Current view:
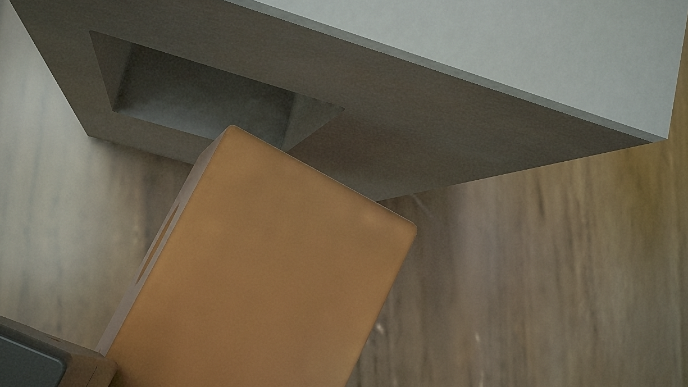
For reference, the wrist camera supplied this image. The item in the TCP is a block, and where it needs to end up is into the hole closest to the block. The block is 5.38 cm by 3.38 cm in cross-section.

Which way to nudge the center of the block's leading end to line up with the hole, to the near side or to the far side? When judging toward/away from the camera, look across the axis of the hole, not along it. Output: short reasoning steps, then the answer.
Leading end at [293, 182], hole at [207, 110]
Gap along the axis ≈ 8.8 mm
Pushed straight in, it lands at [303, 138]
Its miss has a component of 2.1 px to the far side
Scale that way ≈ 1.12 px/mm
Offset = 2.1 / 1.12 = 1.9 mm
Answer: near side
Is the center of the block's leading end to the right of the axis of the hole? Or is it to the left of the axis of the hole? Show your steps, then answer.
Leading end at [293, 182], hole at [207, 110]
Gap along the axis ≈ 8.8 mm
Pushed straight in, it lands at [303, 138]
Its miss has a component of 100.2 px right
Scale that way ≈ 5.36 px/mm
Offset = 100.2 / 5.36 = 18.7 mm
Answer: right
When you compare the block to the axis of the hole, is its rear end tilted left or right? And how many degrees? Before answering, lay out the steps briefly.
Leading end at [293, 182]
30 mm back along its center line: [219, 327]
If it were straight, that would be at [253, 340]
The difference has a component of 36.5 px left
At about 5.5 px/mm, that's 36.5 / 5.5 = 6.6 mm
Its rear end leans asin(6.6 / 30) = 13° that way, so its leading end points right
Answer: left, 13°
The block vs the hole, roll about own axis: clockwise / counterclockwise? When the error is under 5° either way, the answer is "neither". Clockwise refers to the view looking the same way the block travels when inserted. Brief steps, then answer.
Across its leading end, its midline runs from [213, 139] to [368, 222]
Matched to the hole, that would run from [212, 139] to [369, 222]
So it's rolled about 2° clockwise
Answer: neither
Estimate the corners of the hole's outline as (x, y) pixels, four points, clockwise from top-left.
[88, 28], [346, 108], [278, 158], [112, 111]
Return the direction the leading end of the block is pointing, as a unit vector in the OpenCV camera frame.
[0.44, -0.88, 0.16]
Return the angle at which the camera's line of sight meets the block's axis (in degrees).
82°
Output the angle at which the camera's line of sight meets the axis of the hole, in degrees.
78°
